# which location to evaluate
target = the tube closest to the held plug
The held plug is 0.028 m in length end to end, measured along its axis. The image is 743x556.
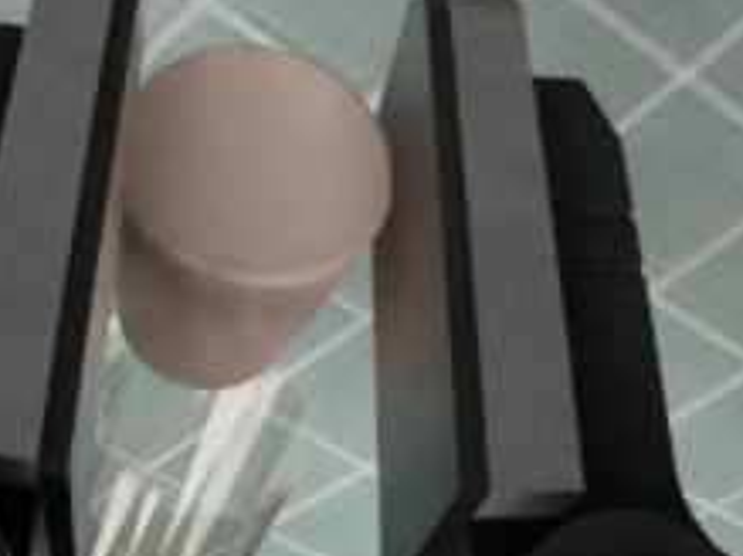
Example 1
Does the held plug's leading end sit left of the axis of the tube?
Yes
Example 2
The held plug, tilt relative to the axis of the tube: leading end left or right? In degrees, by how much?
0°
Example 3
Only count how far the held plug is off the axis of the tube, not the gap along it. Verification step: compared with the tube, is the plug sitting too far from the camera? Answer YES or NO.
YES
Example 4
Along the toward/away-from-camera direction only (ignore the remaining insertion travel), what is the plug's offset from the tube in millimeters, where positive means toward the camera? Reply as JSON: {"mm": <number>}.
{"mm": -7.2}
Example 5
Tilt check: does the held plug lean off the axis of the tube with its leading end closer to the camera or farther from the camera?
Farther
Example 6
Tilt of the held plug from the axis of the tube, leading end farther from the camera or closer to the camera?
Farther
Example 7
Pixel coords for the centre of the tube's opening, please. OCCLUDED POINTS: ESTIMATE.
[204, 415]
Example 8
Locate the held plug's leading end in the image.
[204, 310]
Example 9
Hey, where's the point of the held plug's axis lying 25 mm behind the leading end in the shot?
[251, 173]
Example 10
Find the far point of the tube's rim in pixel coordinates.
[231, 344]
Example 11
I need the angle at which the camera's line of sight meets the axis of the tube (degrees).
35°
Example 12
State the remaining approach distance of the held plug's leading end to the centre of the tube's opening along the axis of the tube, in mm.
4.8 mm
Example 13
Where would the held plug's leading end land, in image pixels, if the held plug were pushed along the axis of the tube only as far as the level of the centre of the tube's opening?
[193, 341]
